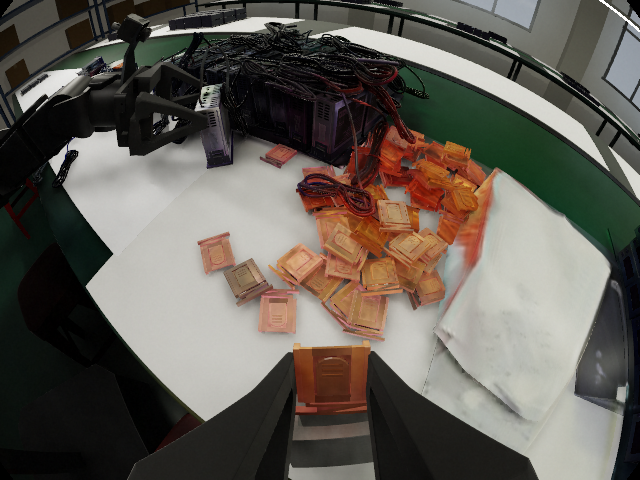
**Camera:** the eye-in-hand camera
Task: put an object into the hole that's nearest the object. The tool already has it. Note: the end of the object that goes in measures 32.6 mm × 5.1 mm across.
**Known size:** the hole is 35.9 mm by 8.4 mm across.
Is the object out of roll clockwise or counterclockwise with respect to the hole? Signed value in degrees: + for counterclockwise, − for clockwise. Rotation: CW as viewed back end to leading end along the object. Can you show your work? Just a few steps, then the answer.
Across its leading end, its midline runs from (295, 412) to (369, 409)
Matched to the hole, that would run from (295, 411) to (369, 409)
So it's rolled about 1° counterclockwise
=> 1

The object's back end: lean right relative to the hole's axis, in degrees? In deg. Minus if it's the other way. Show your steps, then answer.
Leading end at (332, 411)
30 mm back along its center line: (331, 358)
If it were straight, that would be at (324, 367)
The difference has a component of 8.9 px right
At about 2.67 px/mm, that's 8.9 / 2.67 = 3.3 mm
Its back end leans asin(3.3 / 30) = 6° that way, so its leading end points left
=> 6

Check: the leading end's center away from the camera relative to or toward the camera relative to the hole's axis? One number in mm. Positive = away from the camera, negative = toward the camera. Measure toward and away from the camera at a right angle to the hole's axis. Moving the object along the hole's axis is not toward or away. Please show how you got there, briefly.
Leading end at (332, 411), hole at (337, 417)
Gap along the axis ≈ 5.2 mm
Pushed straight in, it lands at (333, 417)
Its miss has a component of 0.5 px away from the camera
Scale that way ≈ 1.73 px/mm
Offset = 0.5 / 1.73 = 0.3 mm
=> 0.3

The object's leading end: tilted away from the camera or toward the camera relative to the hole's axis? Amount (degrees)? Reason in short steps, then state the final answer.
Leading end at (332, 411)
30 mm back along its center line: (331, 358)
If it were straight, that would be at (324, 367)
The difference has a component of 8.5 px away from the camera
At about 1.82 px/mm, that's 8.5 / 1.82 = 4.7 mm
Its back end leans asin(4.7 / 30) = 9° that way, so its leading end points toward the camera
=> Toward, 9°
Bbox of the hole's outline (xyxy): [298, 406, 378, 426]
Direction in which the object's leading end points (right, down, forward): [0.03, 0.99, 0.16]
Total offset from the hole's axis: 1.7 mm
